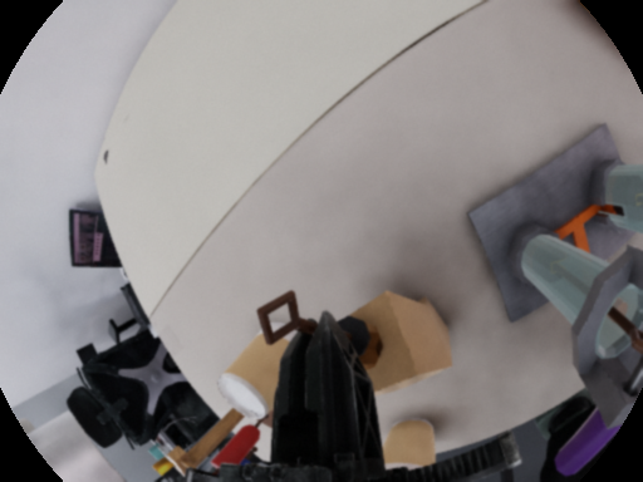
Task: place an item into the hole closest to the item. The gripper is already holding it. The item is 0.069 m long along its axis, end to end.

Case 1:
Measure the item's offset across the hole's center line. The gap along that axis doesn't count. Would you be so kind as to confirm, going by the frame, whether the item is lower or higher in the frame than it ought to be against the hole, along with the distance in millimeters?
Higher, 4.3 mm

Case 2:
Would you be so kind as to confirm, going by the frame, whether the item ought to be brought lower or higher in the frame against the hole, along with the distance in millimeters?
Lower, 4.3 mm

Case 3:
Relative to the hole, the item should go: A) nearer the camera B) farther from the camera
A

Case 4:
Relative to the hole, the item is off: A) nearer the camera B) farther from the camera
B

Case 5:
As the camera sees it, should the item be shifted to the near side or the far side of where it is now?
the near side

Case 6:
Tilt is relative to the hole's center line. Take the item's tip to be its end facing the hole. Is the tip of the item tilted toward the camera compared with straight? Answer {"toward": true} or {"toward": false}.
{"toward": false}

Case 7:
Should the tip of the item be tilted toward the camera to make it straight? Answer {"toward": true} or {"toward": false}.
{"toward": true}

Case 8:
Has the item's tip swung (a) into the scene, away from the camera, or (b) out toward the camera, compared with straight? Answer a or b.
a

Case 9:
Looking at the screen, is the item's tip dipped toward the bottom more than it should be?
Yes
